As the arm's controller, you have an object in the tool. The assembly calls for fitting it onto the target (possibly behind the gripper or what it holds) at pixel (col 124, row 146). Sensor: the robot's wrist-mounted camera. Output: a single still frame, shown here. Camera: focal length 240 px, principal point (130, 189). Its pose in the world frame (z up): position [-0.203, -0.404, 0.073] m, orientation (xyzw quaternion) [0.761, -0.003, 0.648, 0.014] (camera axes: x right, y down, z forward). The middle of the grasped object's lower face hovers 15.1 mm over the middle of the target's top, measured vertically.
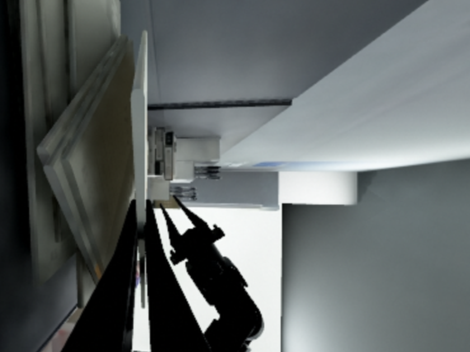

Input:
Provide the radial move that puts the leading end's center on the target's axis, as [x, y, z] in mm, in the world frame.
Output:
[5.5, -0.9, 0.0]

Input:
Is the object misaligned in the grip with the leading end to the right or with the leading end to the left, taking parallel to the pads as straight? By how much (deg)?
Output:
Unclear from this view: probably between 135 degrees left and 83 degrees left. A closer look or another angle would help.

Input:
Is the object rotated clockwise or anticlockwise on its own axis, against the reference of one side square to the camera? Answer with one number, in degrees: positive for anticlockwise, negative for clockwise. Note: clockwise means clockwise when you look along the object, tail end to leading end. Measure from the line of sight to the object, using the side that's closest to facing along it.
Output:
27

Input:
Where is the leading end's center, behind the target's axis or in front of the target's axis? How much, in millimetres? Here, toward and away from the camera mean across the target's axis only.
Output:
Can't tell exactly from this view: somewhere between 24.0 mm in front and 0.0 mm. I'd look again from closer, or from another side.

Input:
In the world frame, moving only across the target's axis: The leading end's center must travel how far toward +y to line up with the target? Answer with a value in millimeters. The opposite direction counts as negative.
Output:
-0.9

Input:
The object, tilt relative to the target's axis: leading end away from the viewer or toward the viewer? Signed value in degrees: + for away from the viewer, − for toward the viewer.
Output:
-5

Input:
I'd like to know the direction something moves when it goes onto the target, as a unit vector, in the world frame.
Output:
[0.00, 0.00, -1.00]

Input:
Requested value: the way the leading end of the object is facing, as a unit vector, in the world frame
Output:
[-0.08, -0.02, -1.00]

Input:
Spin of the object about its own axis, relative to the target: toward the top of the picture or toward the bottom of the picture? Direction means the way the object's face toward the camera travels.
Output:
up

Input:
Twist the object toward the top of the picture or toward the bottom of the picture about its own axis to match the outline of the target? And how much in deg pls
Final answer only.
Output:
5 degrees down

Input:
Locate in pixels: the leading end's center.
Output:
(141, 143)

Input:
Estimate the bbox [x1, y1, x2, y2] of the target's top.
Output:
[68, 38, 140, 293]

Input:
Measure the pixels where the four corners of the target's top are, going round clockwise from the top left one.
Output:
(132, 38), (140, 141), (113, 293), (68, 160)

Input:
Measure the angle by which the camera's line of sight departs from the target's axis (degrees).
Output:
79

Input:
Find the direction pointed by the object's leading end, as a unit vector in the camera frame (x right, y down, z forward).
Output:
[-1.00, 0.01, 0.08]

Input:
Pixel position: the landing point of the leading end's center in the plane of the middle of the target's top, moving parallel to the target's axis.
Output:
(123, 143)
